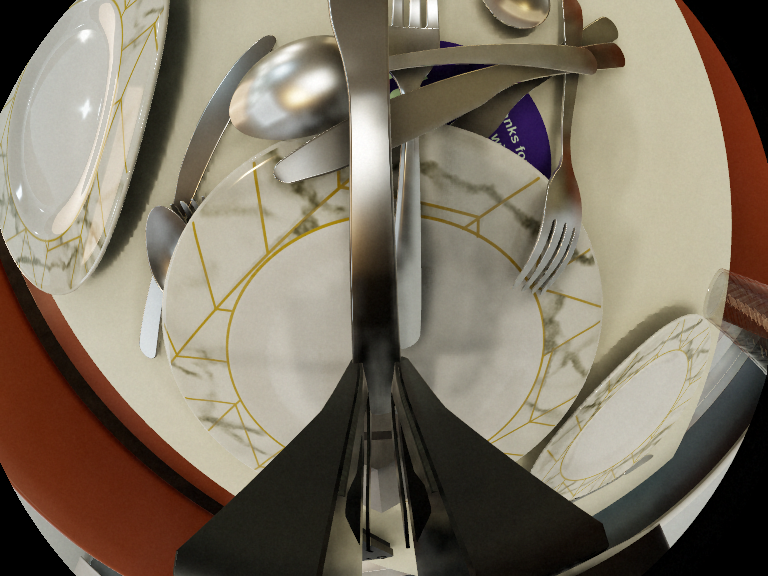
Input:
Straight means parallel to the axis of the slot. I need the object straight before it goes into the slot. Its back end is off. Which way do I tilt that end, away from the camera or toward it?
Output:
Away from the camera.
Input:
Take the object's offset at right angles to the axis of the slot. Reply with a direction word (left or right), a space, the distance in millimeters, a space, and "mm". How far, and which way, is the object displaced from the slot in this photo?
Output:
right 2.0 mm
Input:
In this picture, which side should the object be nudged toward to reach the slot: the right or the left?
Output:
It should be nudged toward the left.
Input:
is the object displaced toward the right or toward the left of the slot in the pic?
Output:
toward the right
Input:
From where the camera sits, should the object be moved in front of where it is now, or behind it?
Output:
behind
